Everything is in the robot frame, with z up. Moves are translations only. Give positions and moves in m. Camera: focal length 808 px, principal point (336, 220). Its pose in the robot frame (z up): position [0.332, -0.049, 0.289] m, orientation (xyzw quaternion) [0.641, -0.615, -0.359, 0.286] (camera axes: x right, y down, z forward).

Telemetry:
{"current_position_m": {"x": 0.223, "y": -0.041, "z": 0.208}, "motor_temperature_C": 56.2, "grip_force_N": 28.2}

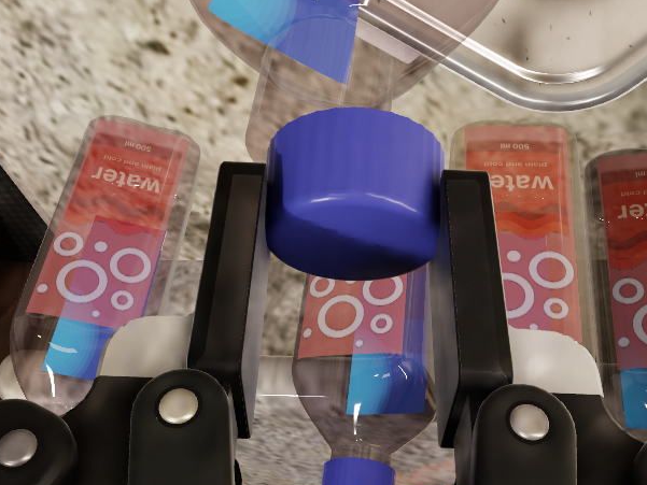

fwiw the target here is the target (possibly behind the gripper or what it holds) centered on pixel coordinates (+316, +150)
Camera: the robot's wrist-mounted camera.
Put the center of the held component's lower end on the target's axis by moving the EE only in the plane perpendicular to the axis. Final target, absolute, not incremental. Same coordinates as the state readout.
{"x": 0.221, "y": -0.034, "z": 0.208}
